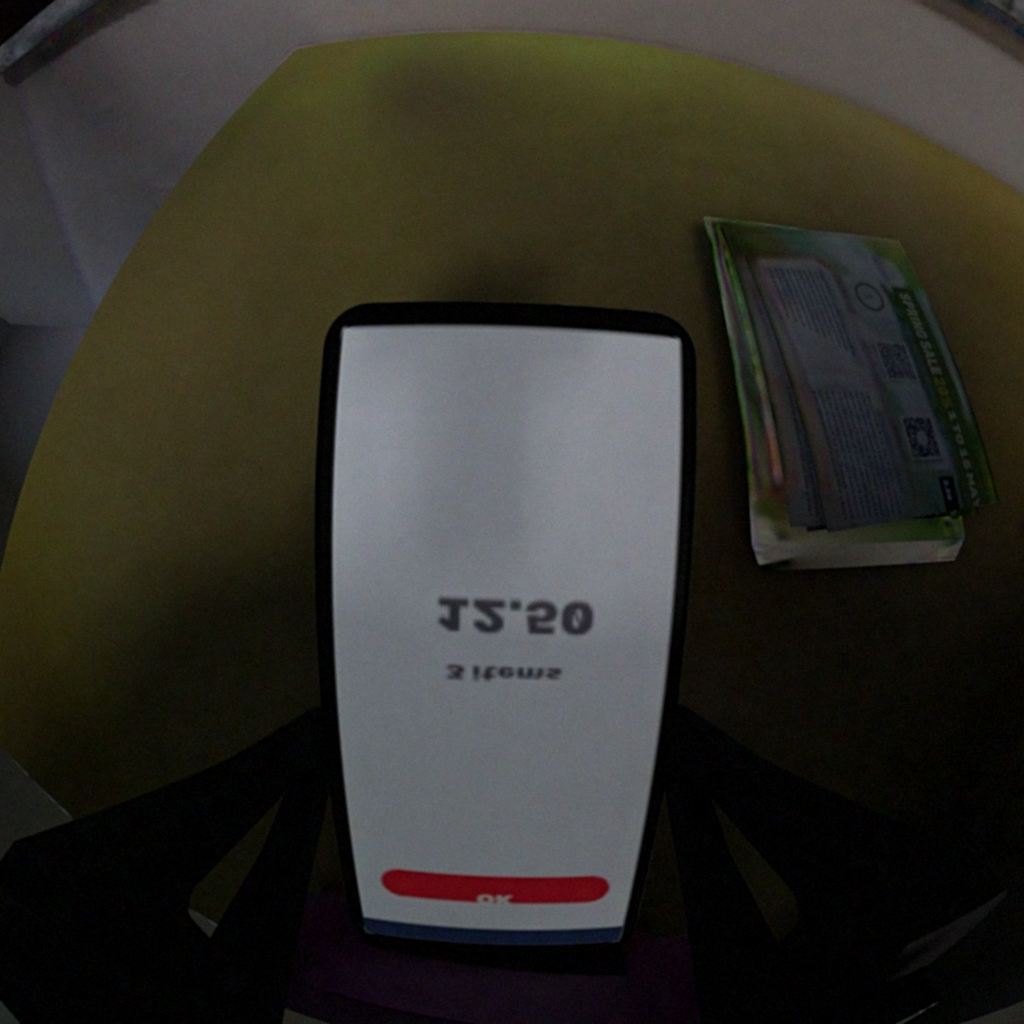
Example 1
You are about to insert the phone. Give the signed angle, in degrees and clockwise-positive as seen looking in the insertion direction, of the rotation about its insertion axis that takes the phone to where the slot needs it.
+6°
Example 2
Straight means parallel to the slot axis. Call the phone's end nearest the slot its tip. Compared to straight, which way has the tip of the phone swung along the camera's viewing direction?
Toward the camera
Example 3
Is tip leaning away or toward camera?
toward
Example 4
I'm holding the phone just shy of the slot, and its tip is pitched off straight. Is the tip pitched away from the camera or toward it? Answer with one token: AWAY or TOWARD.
TOWARD
